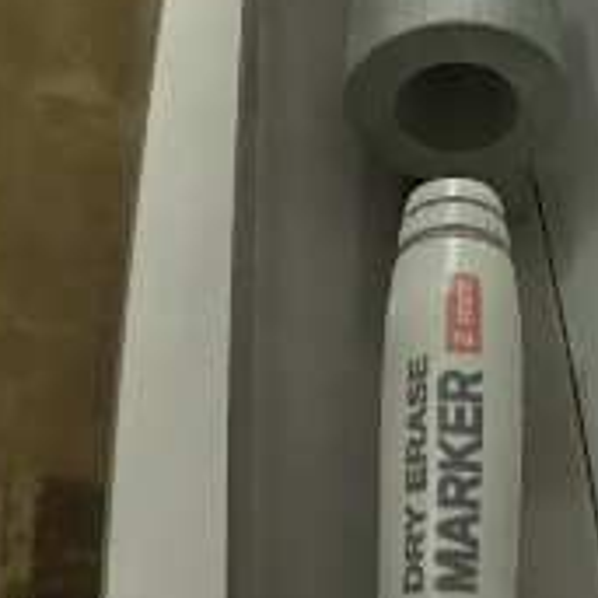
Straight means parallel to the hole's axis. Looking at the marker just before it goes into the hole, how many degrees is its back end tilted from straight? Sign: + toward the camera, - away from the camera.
-2°
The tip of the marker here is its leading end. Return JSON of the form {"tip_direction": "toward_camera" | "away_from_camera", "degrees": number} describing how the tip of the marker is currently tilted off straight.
{"tip_direction": "toward_camera", "degrees": 2}
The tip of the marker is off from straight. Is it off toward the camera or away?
toward
